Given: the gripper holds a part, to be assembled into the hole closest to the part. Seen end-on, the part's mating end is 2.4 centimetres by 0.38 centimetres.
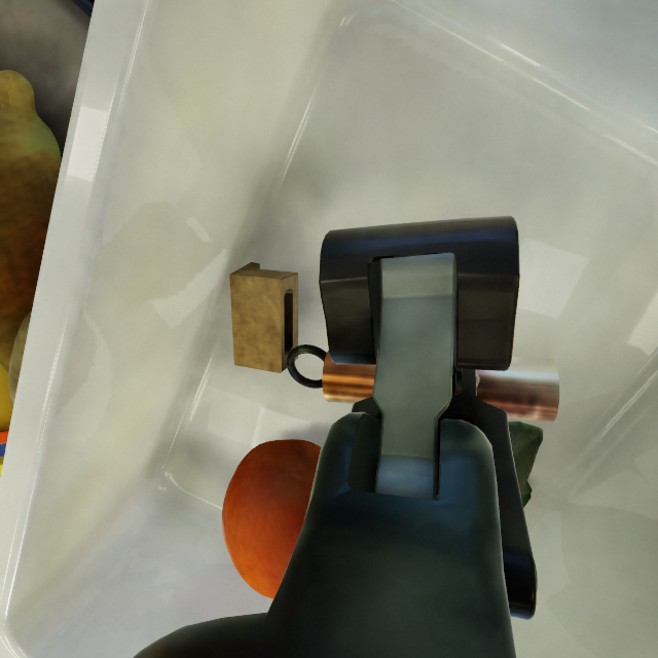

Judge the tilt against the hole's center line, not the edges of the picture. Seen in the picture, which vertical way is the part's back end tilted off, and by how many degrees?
Up, 5°

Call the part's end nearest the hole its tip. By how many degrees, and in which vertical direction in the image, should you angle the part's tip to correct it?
5° up

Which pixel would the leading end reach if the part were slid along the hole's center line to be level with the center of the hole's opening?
[285, 365]

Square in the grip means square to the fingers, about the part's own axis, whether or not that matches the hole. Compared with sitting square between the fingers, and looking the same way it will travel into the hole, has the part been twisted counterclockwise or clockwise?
counterclockwise

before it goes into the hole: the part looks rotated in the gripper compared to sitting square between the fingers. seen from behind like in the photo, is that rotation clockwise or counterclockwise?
counterclockwise

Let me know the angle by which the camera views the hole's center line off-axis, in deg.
66°

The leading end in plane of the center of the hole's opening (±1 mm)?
yes

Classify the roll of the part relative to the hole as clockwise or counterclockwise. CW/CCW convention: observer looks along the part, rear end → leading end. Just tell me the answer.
counterclockwise

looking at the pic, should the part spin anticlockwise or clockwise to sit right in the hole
clockwise

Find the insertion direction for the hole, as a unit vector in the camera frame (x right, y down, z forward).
[-0.94, -0.13, 0.31]

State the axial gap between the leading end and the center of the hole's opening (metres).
0.0009 m

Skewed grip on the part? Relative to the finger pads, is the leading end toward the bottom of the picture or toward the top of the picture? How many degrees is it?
up, 1°

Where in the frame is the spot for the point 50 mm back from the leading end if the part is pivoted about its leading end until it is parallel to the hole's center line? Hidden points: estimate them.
[392, 383]

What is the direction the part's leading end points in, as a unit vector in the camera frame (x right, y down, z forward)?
[-0.95, -0.03, 0.31]

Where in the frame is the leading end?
[286, 365]

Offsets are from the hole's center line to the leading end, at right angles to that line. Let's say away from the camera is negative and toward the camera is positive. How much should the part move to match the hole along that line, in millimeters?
+3.8 mm

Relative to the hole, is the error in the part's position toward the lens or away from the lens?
Away from the lens

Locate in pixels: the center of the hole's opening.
[288, 322]

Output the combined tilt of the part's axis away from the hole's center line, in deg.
5°
